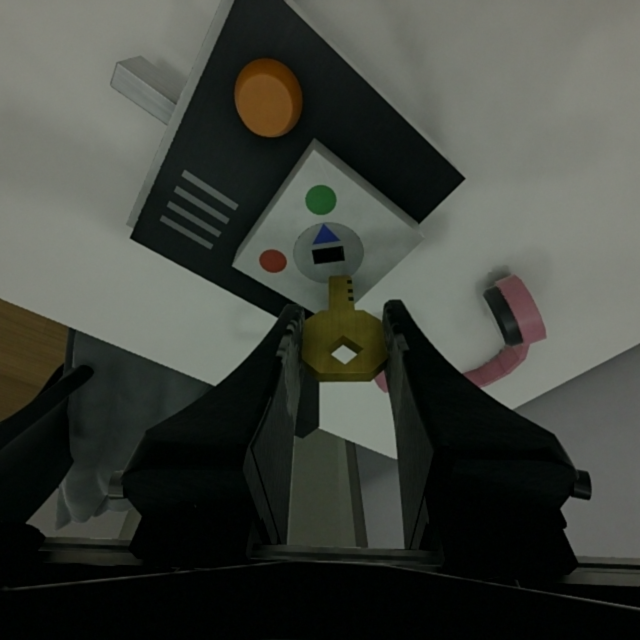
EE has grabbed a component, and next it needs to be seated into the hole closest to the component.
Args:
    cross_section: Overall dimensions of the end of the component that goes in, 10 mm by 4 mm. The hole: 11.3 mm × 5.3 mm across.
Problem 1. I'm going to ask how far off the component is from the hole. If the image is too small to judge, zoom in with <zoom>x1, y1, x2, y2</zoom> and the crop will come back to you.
<zoom>290, 230, 400, 340</zoom>
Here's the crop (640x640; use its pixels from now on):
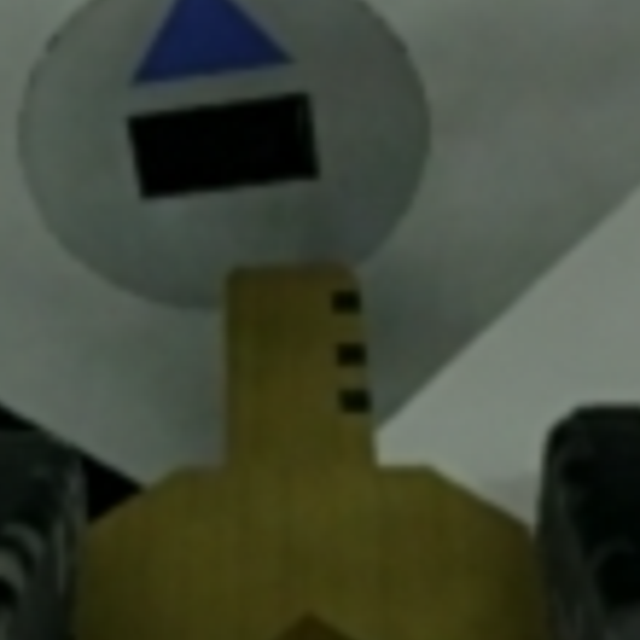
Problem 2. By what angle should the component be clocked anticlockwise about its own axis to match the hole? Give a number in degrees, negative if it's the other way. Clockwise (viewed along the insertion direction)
7.1
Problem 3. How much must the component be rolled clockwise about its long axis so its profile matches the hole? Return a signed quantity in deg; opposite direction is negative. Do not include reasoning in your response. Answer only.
-7.1
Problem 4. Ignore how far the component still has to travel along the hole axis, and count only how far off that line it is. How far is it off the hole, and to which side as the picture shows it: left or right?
4 mm to the right
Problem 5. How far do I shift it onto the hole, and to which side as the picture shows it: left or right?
4 mm to the left
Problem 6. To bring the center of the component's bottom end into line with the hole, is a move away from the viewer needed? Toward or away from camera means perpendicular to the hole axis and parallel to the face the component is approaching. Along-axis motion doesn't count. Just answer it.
no
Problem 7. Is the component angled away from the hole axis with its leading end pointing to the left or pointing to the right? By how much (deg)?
right, 0.4°
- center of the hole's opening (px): [223, 147]
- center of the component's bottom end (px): [288, 274]
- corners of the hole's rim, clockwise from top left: [135, 122], [301, 100], [310, 171], [148, 192]
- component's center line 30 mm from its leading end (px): [304, 555]
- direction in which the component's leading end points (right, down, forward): [0.01, -0.68, 0.74]
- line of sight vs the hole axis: 31.5°
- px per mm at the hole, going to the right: 13.7
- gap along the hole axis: 5 mm
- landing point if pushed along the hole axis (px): [285, 232]
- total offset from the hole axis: 9 mm
